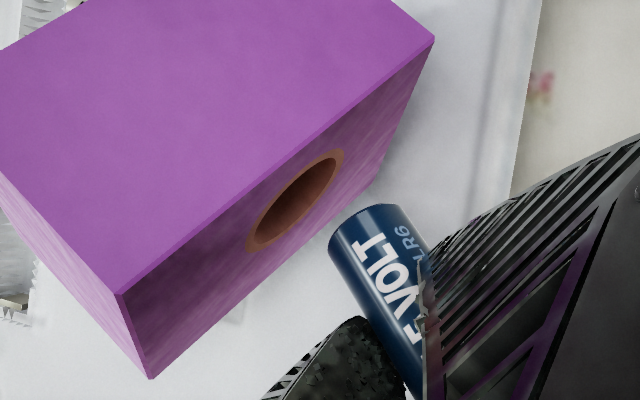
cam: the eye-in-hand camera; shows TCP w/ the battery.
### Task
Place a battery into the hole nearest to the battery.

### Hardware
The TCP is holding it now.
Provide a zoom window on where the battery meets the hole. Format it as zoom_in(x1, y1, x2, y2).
zoom_in(250, 70, 550, 370)
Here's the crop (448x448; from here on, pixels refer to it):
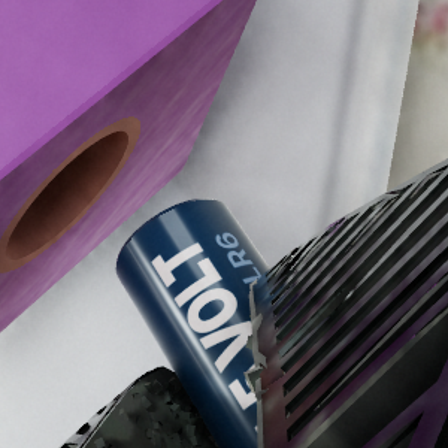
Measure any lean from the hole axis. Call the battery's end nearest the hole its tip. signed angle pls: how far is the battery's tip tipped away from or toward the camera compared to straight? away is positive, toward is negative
+18°
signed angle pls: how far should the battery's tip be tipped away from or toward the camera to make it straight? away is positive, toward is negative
-18°
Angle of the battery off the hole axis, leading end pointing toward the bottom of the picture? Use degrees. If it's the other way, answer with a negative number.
-13
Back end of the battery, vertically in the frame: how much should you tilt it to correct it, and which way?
13°, up
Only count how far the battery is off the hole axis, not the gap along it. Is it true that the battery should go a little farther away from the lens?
No
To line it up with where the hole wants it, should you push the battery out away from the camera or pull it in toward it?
Pull in
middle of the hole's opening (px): (68, 196)
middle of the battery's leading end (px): (169, 237)
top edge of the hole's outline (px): (127, 133)
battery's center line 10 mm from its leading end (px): (216, 311)
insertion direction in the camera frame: [-0.71, -0.66, 0.23]
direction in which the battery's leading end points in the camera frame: [-0.45, -0.73, 0.51]
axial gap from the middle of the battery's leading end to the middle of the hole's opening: 0.0106 m
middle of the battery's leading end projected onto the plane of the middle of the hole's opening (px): (100, 173)
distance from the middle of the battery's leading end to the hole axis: 0.0053 m
